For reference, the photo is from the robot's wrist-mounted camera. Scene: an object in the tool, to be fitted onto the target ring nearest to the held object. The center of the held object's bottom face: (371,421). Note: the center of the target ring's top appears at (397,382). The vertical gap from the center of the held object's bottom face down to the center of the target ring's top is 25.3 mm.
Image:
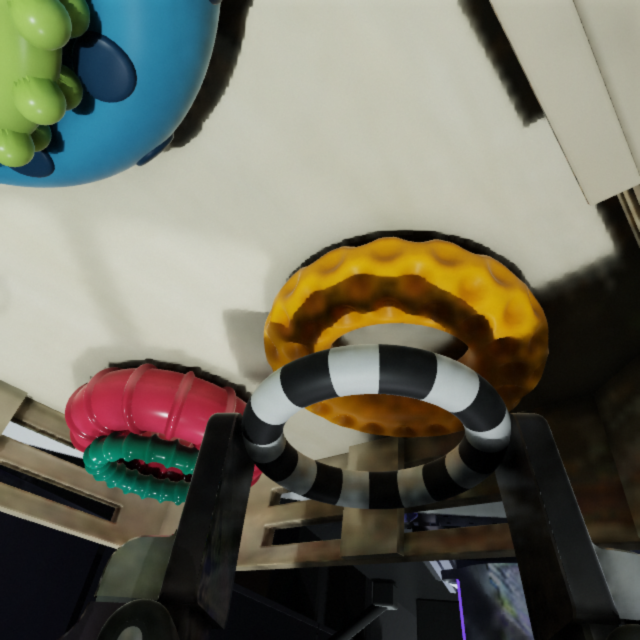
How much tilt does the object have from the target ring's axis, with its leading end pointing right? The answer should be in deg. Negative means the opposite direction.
-5

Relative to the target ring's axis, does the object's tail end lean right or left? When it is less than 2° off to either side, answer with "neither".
Right

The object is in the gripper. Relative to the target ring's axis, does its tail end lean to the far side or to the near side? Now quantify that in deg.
Near side, 5°

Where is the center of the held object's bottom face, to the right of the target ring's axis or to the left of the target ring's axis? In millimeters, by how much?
Left, 6.8 mm

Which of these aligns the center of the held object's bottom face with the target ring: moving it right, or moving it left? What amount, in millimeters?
Right, 6.8 mm

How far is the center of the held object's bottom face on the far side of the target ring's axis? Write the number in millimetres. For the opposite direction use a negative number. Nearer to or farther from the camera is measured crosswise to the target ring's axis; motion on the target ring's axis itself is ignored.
-21.0

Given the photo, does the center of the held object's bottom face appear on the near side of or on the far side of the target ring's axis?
Near side
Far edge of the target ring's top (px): (393,439)
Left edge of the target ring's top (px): (276,375)
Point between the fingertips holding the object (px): (371,420)
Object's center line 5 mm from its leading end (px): (371,440)
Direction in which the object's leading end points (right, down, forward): [0.06, -0.69, 0.72]
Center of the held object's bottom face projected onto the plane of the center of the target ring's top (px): (376,339)
